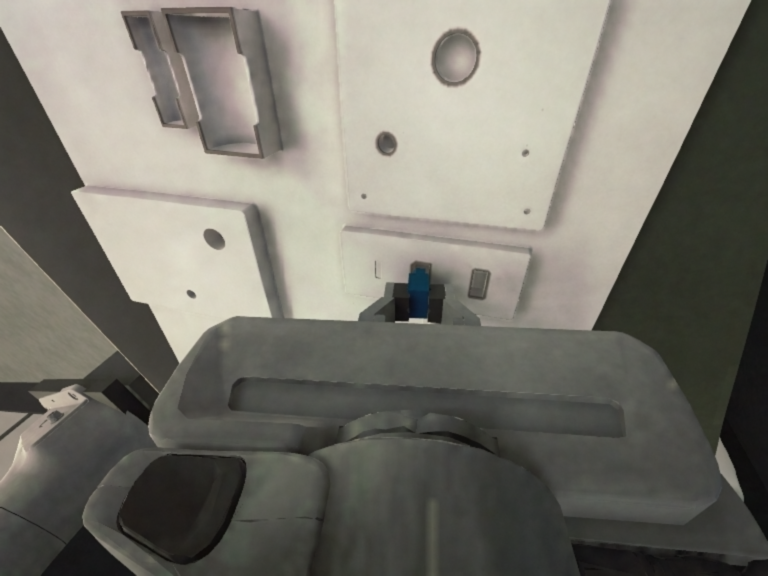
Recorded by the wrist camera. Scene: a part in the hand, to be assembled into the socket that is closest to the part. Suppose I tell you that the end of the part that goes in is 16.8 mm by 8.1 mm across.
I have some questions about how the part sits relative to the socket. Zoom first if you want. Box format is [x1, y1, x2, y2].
[360, 240, 460, 340]
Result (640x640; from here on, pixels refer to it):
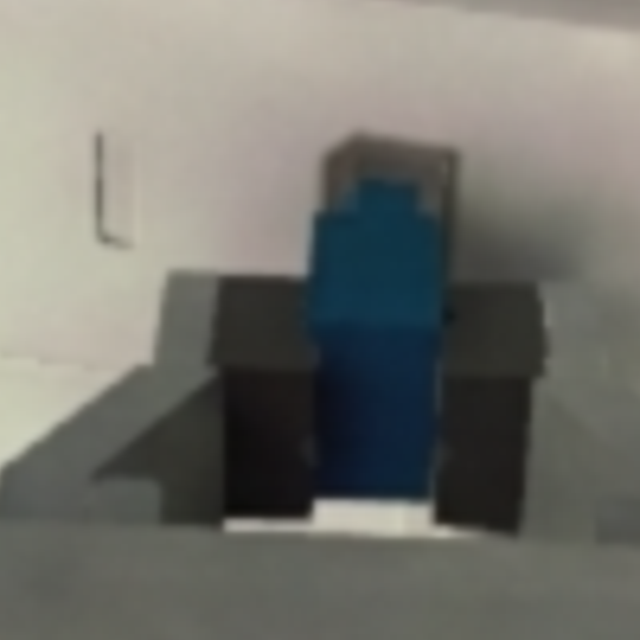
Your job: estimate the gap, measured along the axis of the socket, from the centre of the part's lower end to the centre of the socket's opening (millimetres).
3.5 mm
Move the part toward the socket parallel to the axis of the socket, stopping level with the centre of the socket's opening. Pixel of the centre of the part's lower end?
(385, 232)
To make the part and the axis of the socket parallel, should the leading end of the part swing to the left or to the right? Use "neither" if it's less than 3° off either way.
Right
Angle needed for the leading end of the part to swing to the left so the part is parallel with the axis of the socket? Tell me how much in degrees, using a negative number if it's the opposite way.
-10
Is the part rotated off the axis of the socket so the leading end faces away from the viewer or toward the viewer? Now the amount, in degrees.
Away, 2°
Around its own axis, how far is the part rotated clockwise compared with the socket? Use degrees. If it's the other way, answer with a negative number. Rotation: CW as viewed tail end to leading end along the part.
-3
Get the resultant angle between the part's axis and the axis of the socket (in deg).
10°
